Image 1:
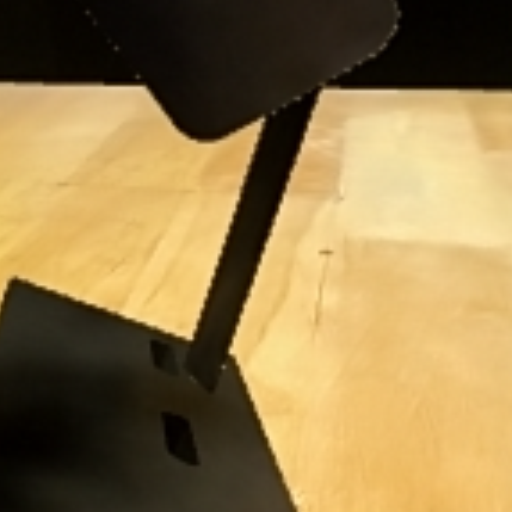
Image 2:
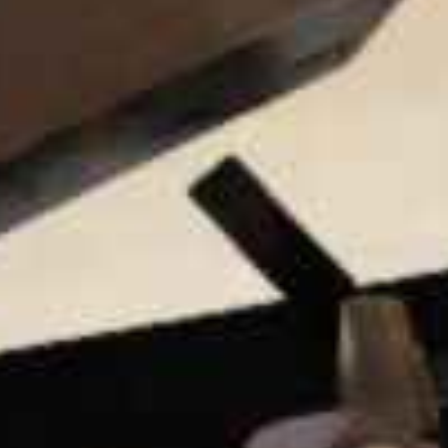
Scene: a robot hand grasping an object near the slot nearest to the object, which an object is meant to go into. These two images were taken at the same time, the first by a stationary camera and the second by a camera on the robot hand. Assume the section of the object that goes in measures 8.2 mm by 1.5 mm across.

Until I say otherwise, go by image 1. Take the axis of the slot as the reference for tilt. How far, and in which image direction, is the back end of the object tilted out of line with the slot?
9° to the left

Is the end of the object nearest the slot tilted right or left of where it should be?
right

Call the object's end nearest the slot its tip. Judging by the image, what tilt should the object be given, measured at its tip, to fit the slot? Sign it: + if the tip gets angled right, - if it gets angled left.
-9°

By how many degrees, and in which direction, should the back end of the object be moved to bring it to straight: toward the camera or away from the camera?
11°, toward the camera

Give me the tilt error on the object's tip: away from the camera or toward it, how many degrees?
Toward the camera, 11°

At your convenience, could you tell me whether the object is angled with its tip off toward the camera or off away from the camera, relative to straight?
Toward

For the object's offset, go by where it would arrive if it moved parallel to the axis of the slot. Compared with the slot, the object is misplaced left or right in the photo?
Left
